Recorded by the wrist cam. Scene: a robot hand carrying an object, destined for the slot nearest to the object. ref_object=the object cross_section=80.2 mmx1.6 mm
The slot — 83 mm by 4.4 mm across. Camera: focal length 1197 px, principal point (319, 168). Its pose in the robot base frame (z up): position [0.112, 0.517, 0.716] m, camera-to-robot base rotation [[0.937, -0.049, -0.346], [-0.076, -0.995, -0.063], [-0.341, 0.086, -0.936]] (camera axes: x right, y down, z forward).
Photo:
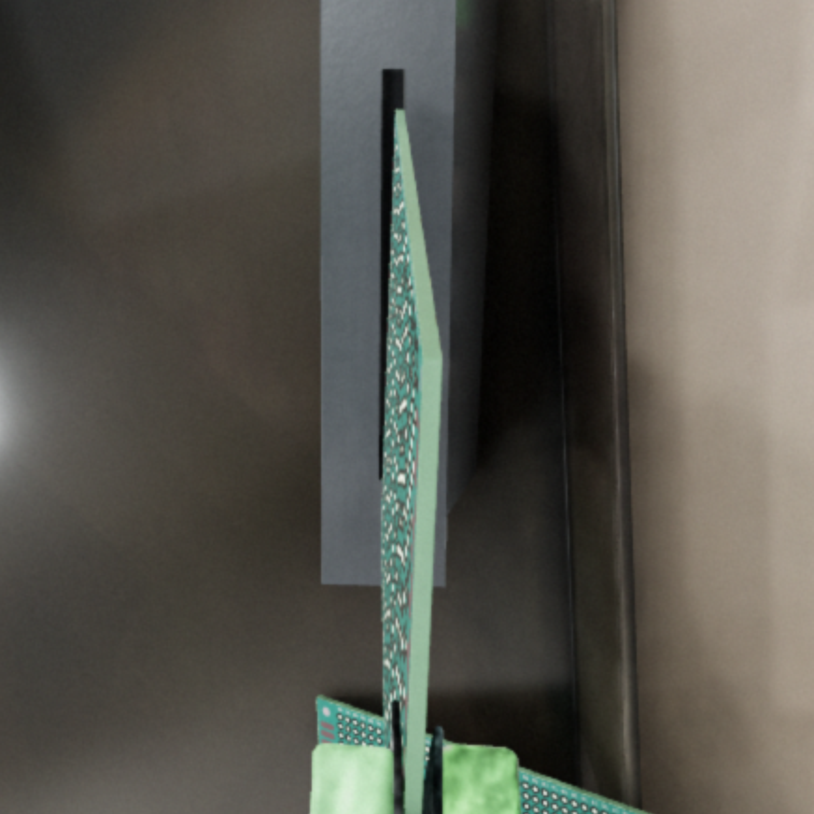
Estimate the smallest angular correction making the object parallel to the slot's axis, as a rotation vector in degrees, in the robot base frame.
[-1, 0, 0]
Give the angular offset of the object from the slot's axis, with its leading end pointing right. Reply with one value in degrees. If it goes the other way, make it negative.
-0.2
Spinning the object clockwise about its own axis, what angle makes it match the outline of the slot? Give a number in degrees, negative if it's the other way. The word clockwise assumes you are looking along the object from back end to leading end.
-1.4
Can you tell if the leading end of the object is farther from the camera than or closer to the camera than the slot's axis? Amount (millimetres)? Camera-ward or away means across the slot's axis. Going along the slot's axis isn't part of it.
Farther, 4.3 mm
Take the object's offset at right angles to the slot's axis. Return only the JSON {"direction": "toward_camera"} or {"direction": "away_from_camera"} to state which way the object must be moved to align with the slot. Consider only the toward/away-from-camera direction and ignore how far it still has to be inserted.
{"direction": "toward_camera"}
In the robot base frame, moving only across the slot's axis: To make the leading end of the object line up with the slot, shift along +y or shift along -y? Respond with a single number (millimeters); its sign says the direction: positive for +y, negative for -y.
4.2
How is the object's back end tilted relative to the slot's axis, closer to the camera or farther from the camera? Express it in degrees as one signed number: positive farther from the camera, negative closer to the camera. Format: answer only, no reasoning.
1.1
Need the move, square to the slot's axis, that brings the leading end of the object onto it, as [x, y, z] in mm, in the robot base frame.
[0.5, 4.2, 0.4]
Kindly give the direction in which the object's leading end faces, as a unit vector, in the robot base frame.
[-0.29, 0.15, -0.95]
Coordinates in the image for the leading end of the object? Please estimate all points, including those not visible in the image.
(392, 322)
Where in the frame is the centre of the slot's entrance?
(391, 282)
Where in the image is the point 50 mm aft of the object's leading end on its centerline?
(397, 440)
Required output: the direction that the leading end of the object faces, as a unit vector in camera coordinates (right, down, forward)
[0.04, -0.22, 0.98]
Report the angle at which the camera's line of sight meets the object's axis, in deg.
19.8°
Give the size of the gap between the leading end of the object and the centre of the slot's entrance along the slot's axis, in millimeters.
11.7 mm
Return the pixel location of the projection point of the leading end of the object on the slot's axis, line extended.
(392, 300)
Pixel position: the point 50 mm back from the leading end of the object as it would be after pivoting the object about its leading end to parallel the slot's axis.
(396, 434)
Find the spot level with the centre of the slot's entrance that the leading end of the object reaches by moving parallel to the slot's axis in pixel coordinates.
(391, 303)
